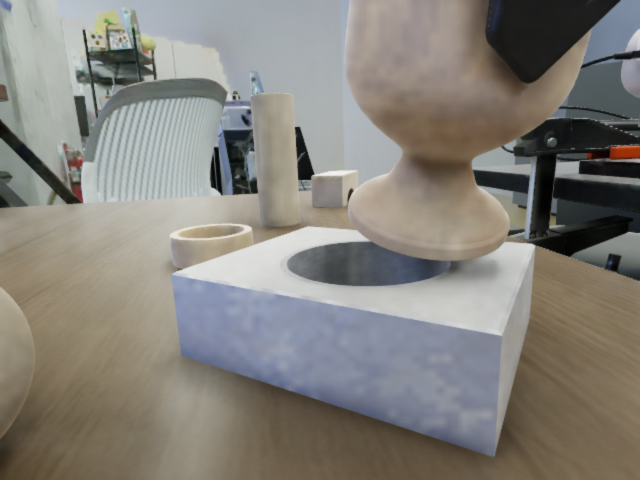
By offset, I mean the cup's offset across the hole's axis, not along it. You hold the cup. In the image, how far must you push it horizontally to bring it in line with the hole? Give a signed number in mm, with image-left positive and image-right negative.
+15.6 mm

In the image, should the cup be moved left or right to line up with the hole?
Left

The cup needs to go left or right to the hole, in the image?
Left

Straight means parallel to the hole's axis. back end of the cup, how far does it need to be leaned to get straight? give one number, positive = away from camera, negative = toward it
+18°

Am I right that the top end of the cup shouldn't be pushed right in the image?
Yes
